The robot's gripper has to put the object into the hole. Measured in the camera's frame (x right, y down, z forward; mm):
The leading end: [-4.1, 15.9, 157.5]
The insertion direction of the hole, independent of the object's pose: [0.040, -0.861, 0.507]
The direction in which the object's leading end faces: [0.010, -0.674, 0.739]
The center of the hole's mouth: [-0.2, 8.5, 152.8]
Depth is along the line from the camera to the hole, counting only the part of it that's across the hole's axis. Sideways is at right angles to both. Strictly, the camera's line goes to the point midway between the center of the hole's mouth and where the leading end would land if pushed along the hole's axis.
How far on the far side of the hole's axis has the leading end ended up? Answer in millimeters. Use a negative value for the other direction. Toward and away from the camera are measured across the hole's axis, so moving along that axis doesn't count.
8.0
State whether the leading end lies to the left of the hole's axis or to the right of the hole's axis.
Left
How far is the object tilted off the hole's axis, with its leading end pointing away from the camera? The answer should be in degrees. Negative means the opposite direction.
17
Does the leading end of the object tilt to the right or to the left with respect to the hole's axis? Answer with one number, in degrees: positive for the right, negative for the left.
-1
